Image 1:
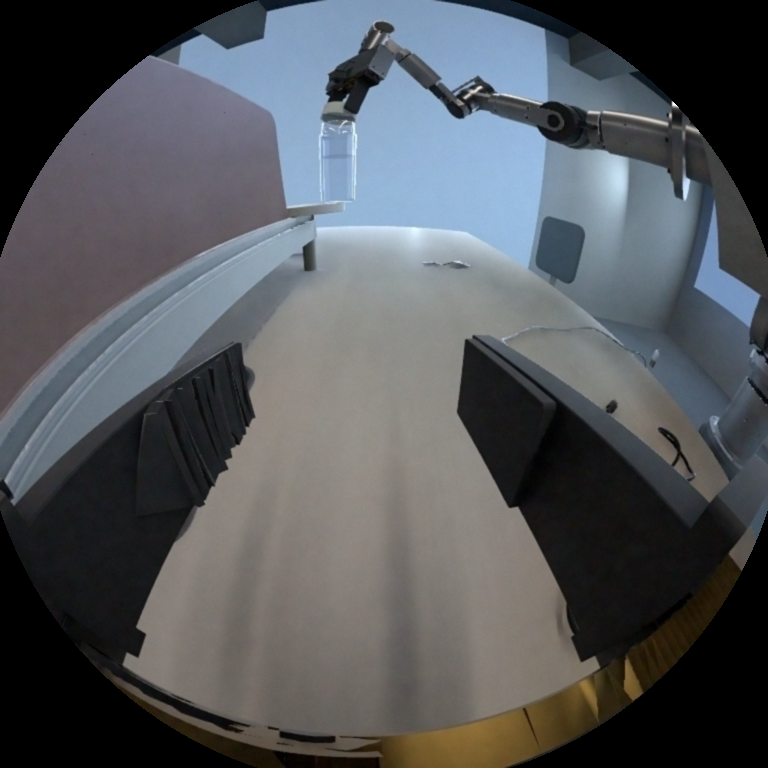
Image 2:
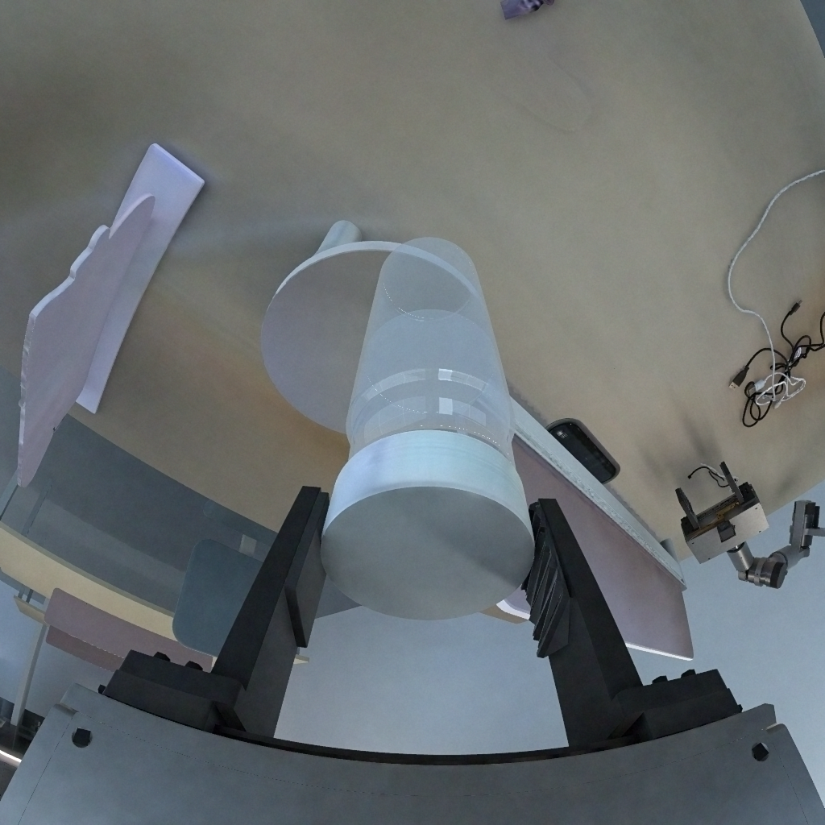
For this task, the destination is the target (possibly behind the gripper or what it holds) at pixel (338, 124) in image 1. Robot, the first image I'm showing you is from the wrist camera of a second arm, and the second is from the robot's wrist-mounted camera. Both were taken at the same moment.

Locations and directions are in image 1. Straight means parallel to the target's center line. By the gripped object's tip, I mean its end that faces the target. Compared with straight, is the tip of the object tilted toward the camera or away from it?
The tip is tilted 9° toward the camera.
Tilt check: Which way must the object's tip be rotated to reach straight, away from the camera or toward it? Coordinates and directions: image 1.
The tip must be rotated 9° away from the camera.
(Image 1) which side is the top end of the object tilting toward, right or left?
right
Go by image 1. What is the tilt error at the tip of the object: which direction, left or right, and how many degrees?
Left, 10°
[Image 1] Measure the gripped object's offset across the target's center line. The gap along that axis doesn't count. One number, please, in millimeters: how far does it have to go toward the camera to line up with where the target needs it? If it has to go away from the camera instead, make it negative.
+1.2 mm
